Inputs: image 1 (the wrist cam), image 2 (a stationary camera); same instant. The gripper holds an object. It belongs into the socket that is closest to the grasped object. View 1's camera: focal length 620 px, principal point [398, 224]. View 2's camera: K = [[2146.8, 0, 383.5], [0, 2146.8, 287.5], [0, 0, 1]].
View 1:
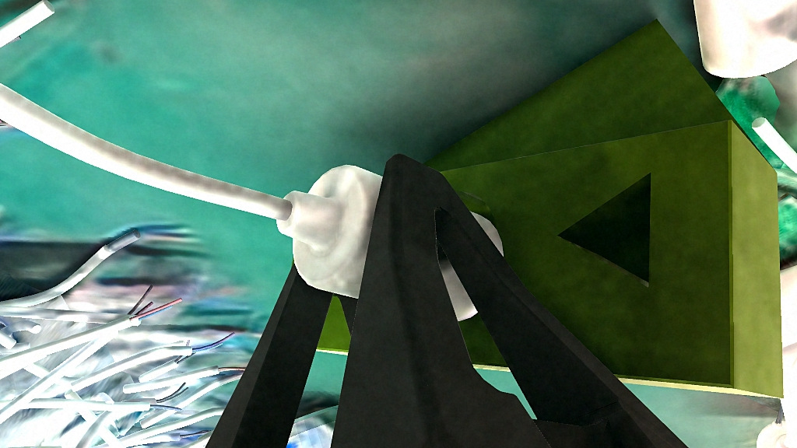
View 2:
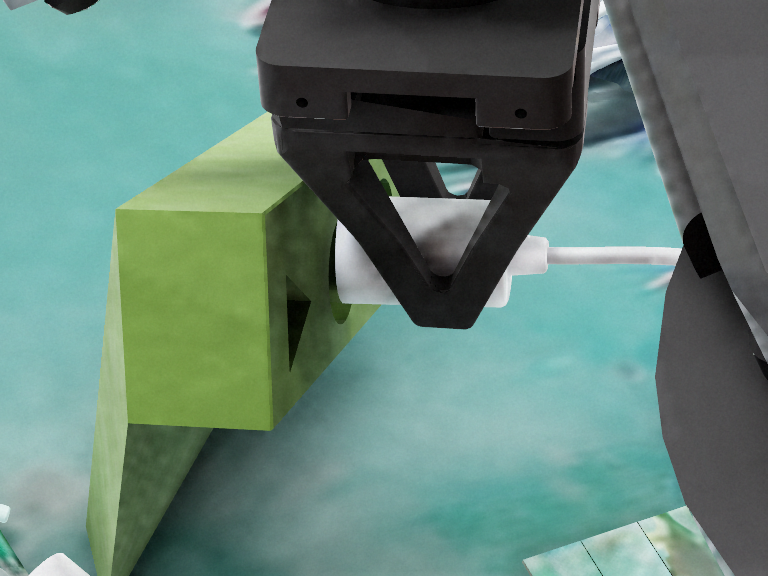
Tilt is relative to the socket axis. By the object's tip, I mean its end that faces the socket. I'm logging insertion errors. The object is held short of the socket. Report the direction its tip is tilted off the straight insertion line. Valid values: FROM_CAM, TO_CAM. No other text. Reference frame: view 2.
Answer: TO_CAM
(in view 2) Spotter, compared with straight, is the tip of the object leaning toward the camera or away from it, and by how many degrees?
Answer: Toward the camera, 5°
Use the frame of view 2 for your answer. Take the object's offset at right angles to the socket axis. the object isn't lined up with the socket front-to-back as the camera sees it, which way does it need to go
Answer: back, away from the camera
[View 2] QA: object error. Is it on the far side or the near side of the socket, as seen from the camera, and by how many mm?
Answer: Near side, 7.0 mm
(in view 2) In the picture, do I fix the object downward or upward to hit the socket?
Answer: Fix it downward in the picture.
